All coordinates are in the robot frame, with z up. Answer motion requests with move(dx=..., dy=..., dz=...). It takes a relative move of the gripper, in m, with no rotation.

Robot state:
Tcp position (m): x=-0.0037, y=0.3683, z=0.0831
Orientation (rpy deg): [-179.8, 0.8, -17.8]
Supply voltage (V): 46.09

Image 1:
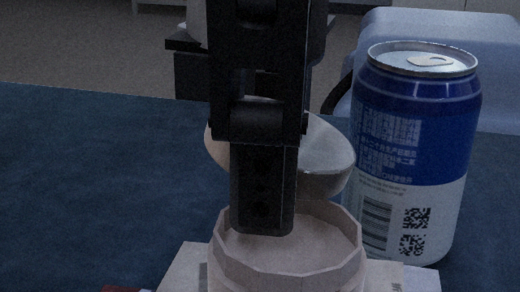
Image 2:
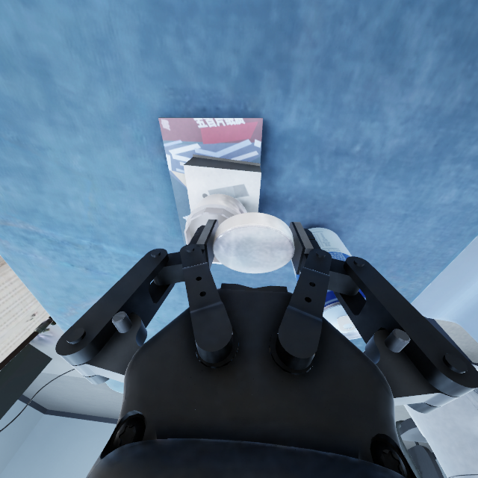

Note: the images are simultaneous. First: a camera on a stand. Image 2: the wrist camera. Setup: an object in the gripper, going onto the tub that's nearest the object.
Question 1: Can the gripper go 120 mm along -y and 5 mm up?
move(dx=0.0000, dy=-0.1200, dz=0.0050)
